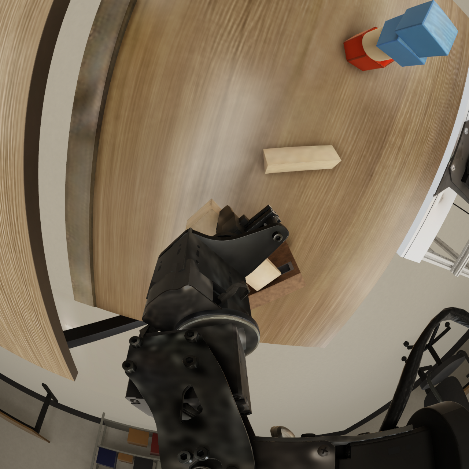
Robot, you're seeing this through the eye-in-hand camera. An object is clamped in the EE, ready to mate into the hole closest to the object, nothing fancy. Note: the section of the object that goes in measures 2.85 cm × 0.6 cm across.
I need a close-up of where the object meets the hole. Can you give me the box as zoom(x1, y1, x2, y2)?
zoom(160, 150, 320, 310)
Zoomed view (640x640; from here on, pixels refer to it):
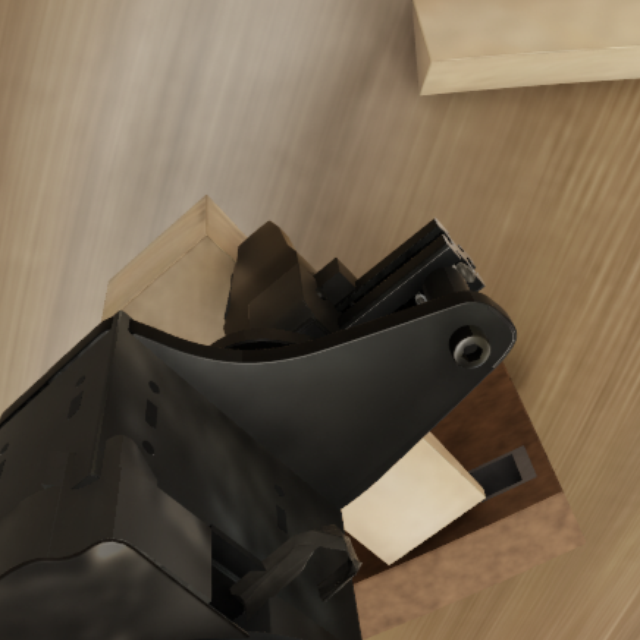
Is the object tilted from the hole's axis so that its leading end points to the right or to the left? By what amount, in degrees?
13° right
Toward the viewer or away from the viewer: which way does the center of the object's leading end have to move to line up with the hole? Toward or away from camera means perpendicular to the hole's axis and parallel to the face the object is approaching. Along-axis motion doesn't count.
Away
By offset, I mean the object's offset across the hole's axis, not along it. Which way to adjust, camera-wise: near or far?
Far.
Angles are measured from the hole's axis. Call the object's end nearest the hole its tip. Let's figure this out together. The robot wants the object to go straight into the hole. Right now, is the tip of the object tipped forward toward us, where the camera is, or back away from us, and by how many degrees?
Forward toward us, 3 degrees.
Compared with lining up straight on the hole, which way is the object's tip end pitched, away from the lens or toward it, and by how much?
Toward the lens, 3°
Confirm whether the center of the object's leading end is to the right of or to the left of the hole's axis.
Left
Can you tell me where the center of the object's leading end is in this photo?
(437, 529)
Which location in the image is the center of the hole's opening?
(455, 495)
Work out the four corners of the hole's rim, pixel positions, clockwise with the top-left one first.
(391, 508), (511, 453), (522, 480), (397, 536)
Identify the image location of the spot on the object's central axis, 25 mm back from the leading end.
(369, 465)
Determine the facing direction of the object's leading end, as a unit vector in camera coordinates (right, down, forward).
[0.66, 0.65, 0.37]
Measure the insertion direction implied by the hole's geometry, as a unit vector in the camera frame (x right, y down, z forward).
[0.47, 0.77, 0.44]
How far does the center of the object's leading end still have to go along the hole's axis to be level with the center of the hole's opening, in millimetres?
7.1 mm
